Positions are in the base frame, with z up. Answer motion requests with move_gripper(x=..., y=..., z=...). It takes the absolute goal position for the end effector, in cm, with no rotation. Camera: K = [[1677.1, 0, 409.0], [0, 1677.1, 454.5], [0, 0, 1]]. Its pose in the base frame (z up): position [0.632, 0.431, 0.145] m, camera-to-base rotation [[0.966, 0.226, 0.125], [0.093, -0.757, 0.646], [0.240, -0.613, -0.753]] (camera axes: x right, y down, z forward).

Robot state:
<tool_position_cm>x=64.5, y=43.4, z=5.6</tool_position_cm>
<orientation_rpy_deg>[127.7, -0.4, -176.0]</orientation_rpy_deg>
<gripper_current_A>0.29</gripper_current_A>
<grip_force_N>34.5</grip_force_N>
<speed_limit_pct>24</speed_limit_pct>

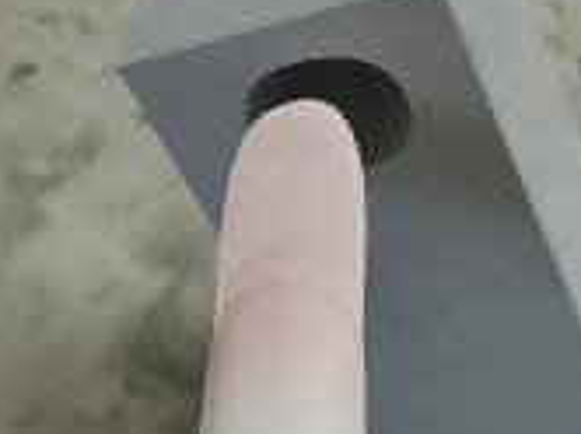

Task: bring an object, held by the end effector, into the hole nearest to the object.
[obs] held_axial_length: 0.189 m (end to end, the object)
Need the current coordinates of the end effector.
x=64.5, y=43.4, z=5.6
